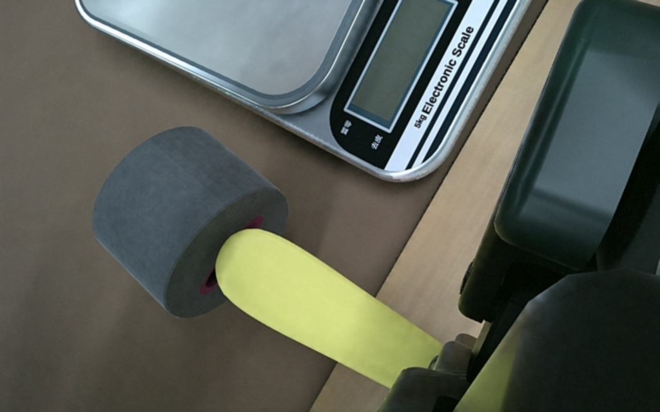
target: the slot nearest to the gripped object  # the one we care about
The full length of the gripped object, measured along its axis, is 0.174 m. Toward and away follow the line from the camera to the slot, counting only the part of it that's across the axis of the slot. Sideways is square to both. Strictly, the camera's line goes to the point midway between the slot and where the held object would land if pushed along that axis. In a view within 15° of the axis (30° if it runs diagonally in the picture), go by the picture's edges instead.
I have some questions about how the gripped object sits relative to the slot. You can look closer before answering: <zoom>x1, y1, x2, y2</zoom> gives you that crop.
<zoom>70, 22, 460, 412</zoom>
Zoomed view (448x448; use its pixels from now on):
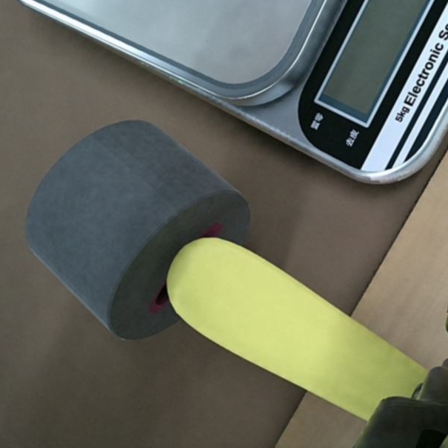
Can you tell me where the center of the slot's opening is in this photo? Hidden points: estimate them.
(185, 268)
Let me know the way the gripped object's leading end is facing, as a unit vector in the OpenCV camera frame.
[-0.81, -0.42, 0.41]
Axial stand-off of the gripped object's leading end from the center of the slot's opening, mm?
3.1 mm
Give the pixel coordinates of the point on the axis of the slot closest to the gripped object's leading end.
(193, 274)
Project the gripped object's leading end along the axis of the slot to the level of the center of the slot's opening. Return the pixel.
(165, 253)
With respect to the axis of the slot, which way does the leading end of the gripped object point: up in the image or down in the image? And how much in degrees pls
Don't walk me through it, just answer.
down, 9°
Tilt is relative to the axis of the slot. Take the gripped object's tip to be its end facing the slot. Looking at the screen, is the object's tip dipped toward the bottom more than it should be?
Yes
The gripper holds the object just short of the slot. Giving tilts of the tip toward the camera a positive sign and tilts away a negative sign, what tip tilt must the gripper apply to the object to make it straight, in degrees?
+5°
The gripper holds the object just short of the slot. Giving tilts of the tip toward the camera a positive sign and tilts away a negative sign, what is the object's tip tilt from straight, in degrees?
-5°
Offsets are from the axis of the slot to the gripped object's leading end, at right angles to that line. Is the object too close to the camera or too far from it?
Too close
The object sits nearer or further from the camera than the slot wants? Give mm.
Nearer, 14.2 mm.
